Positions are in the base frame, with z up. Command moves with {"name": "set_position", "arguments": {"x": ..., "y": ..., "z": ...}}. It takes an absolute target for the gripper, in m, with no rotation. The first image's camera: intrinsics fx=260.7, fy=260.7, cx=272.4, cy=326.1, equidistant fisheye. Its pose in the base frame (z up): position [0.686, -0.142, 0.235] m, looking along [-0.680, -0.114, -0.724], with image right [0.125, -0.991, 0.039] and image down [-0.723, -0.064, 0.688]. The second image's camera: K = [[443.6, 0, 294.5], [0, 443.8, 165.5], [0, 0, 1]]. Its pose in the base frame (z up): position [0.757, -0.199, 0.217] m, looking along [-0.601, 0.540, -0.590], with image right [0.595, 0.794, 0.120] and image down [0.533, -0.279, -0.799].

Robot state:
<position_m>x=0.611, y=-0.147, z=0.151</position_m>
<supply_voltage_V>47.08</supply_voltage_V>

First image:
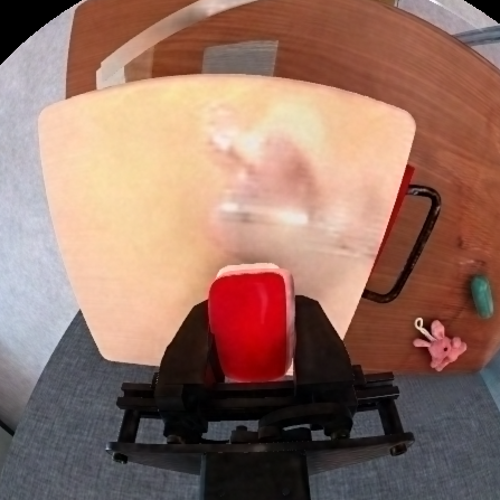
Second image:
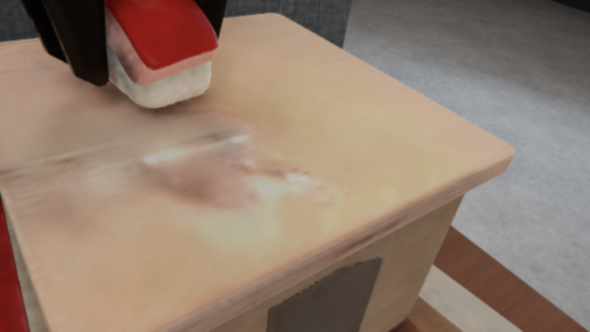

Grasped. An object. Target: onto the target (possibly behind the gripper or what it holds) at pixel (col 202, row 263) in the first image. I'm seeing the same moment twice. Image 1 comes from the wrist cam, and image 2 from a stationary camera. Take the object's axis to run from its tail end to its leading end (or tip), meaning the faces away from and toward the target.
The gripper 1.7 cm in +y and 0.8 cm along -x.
{"name": "set_position", "arguments": {"x": 0.603, "y": -0.130, "z": 0.151}}
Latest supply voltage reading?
47.08 V
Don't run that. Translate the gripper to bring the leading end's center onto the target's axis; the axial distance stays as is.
{"name": "set_position", "arguments": {"x": 0.630, "y": -0.123, "z": 0.151}}
